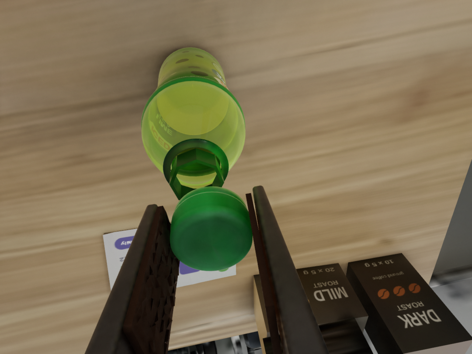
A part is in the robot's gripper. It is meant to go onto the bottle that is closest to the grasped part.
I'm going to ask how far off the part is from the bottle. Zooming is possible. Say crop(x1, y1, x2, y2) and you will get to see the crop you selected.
crop(160, 140, 280, 260)
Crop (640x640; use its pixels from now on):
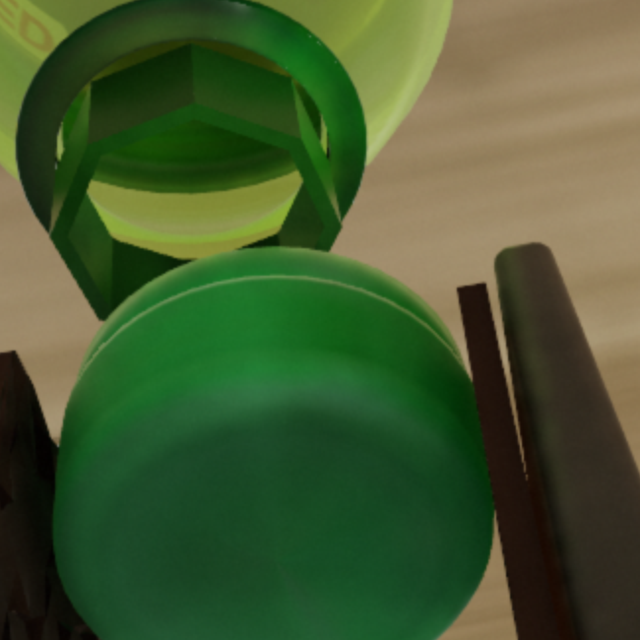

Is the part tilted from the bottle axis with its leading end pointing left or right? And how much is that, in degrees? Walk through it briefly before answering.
Leading end at (273, 410)
10 mm back along its center line: (275, 504)
If it were straight, that would be at (283, 503)
The difference has a component of 7.9 px left
At about 14.68 px/mm, that's 7.9 / 14.68 = 0.5 mm
Its tail end leans asin(0.5 / 10) = 3° that way, so its leading end points right
Final answer: 3 degrees right

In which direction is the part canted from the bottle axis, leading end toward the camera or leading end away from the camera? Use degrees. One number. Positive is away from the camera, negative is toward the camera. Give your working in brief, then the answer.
If it were straight, the part would be seen about 39° from end-on
It's seen about 39° from end-on
Its tail end leans 39 - 39 = 0°
Final answer: 0

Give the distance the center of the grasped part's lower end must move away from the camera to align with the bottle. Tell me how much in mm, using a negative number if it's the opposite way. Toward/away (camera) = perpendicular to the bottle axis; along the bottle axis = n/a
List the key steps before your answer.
Leading end at (273, 410), bottle at (197, 231)
Gap along the axis ≈ 23.1 mm
Pushed straight on, it lands at (256, 240)
Its miss has a component of 13.5 px away from the camera
Scale that way ≈ 9.78 px/mm
Offset = 13.5 / 9.78 = 1.4 mm
Final answer: -1.4
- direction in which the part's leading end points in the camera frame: [-0.08, -0.52, 0.85]
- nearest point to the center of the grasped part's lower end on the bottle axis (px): (205, 402)
